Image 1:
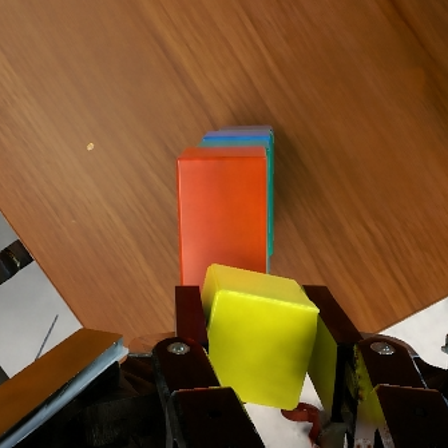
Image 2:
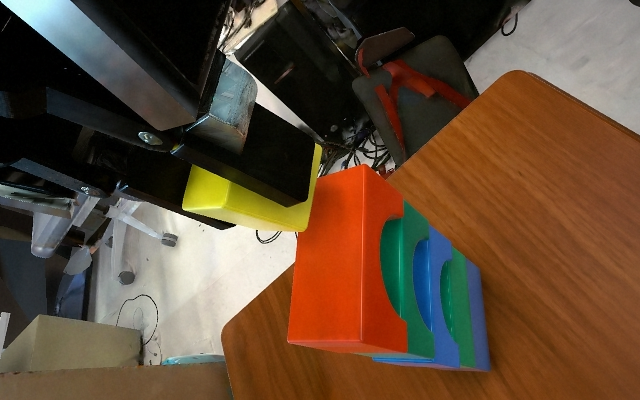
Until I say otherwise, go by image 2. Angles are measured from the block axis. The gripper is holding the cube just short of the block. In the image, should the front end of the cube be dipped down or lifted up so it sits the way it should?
down

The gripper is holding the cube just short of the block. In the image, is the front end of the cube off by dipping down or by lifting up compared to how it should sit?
up

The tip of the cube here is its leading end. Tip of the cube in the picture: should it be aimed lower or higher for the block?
lower

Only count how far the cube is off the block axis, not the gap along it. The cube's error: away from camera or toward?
Away from the camera.

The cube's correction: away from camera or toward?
Toward the camera.

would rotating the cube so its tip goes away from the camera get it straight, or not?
yes

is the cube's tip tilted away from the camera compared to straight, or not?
no

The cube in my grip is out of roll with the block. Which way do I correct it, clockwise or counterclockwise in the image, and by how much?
Counterclockwise, by 15°.

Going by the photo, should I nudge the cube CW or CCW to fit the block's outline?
Nudge it 15° CCW.

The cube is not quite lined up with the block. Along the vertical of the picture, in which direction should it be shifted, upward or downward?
Downward

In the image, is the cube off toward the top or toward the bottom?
Top

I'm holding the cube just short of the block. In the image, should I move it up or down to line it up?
down
